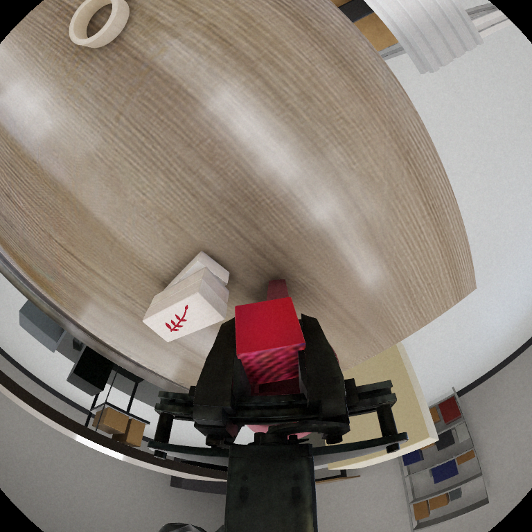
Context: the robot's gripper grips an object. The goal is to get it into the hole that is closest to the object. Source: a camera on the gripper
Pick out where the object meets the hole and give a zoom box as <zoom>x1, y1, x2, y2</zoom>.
<zoom>200, 280, 340, 420</zoom>
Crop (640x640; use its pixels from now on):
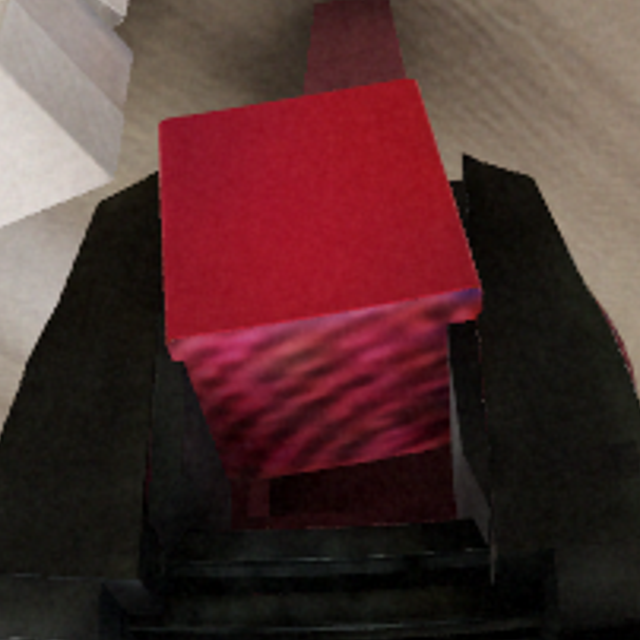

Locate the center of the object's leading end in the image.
[331, 358]

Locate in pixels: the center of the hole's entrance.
[368, 404]

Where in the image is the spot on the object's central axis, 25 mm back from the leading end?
[307, 218]

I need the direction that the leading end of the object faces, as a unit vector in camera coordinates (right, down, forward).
[0.11, 0.83, 0.55]

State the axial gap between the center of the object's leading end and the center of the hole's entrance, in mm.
13 mm

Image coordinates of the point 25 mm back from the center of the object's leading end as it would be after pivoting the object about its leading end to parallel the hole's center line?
[309, 223]

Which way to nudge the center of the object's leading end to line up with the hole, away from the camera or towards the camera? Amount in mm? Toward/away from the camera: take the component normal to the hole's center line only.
0 mm

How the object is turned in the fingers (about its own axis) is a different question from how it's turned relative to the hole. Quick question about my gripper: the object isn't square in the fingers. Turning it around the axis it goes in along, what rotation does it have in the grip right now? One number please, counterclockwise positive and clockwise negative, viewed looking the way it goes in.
7.6°

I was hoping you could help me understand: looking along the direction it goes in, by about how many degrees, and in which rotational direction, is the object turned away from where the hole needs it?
7.6° counterclockwise

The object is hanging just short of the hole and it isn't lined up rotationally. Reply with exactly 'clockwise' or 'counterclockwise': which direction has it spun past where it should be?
counterclockwise

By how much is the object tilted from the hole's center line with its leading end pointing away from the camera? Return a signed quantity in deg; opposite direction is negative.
-1.3

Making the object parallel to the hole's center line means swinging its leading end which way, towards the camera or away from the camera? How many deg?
Away, 1.3°
